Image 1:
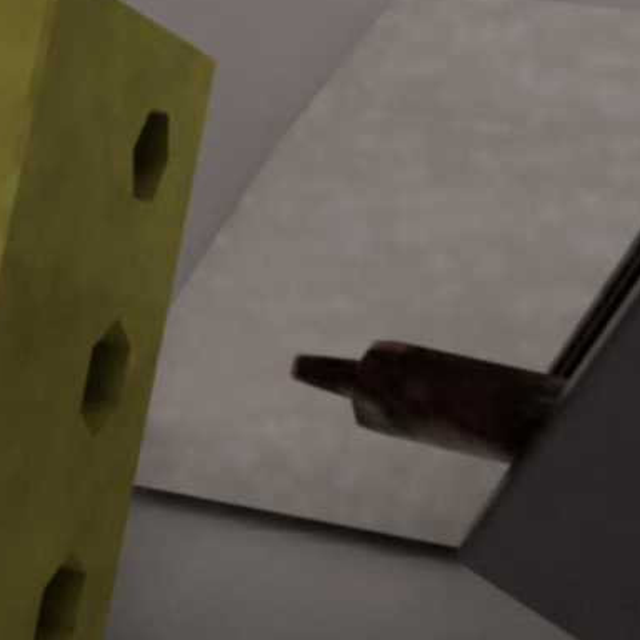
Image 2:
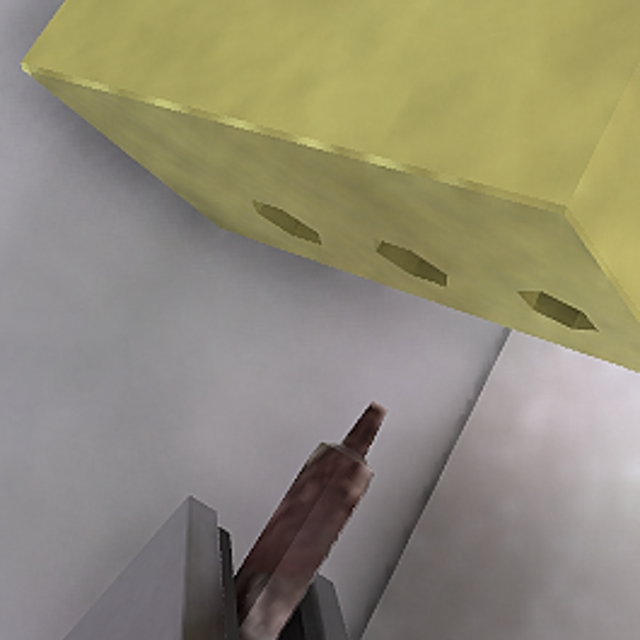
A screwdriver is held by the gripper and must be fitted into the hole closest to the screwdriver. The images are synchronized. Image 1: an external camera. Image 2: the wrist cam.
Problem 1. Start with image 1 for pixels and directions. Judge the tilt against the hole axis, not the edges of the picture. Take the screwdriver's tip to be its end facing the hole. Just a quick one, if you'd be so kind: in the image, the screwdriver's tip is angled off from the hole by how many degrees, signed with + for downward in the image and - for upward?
-2°

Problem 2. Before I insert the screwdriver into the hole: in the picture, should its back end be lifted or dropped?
Lifted

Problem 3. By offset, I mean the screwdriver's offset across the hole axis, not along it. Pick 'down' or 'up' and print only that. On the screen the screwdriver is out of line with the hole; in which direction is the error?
up

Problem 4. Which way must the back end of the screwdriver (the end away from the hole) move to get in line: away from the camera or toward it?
Away from the camera

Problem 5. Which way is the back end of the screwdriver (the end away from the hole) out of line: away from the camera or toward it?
Toward it

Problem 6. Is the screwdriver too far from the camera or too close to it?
Too far from the camera, by 2 mm.

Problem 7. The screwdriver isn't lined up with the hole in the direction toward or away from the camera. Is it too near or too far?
Too far
